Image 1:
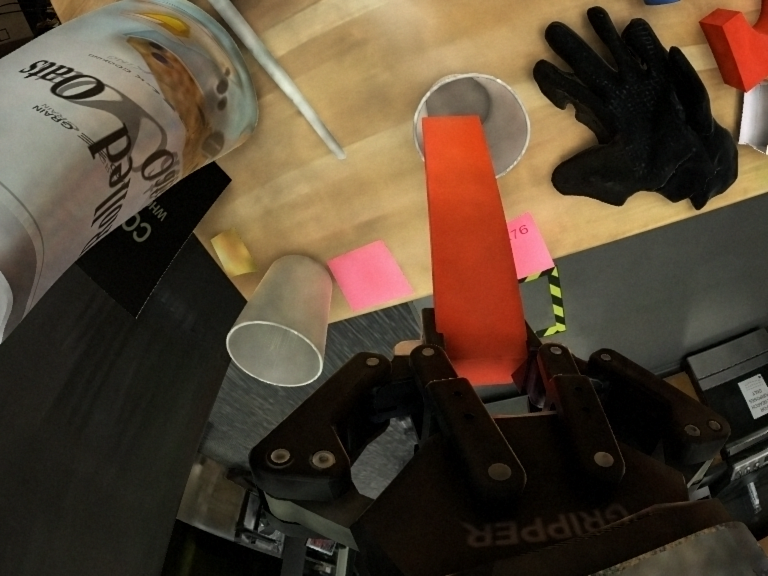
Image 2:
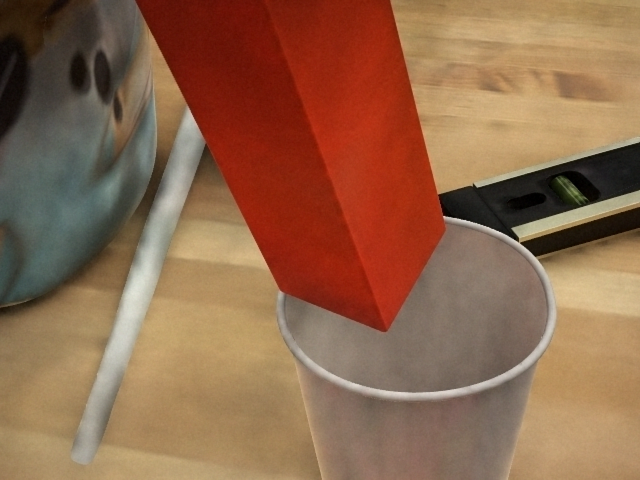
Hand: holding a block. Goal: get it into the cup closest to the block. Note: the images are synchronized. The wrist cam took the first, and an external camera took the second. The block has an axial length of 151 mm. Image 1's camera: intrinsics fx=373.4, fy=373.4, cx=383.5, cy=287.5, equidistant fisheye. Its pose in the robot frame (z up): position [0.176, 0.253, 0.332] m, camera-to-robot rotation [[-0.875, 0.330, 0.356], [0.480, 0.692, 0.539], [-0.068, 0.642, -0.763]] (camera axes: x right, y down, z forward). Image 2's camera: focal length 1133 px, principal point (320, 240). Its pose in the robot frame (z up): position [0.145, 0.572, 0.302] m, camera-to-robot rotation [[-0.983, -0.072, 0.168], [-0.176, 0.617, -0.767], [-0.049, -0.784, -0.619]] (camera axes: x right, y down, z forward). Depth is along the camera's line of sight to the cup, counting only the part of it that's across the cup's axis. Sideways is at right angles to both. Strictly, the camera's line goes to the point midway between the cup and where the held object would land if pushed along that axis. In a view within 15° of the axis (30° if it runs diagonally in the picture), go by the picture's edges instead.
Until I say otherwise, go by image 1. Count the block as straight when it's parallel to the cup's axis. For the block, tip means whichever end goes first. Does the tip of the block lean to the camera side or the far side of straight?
It leans to the camera side, by 19°.
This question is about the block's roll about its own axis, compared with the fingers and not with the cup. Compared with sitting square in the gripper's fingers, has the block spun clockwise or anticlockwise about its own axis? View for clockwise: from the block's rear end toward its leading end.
anticlockwise
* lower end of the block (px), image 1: (450, 138)
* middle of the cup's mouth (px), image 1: (473, 131)
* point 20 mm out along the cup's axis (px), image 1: (477, 140)
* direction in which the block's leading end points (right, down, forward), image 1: [0.02, -0.87, 0.50]
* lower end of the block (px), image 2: (363, 260)
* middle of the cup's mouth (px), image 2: (415, 297)
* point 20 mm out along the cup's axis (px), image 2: (416, 241)
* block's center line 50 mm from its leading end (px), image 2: (323, 153)
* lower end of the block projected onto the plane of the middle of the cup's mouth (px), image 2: (364, 282)
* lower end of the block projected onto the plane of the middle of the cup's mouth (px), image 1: (449, 135)
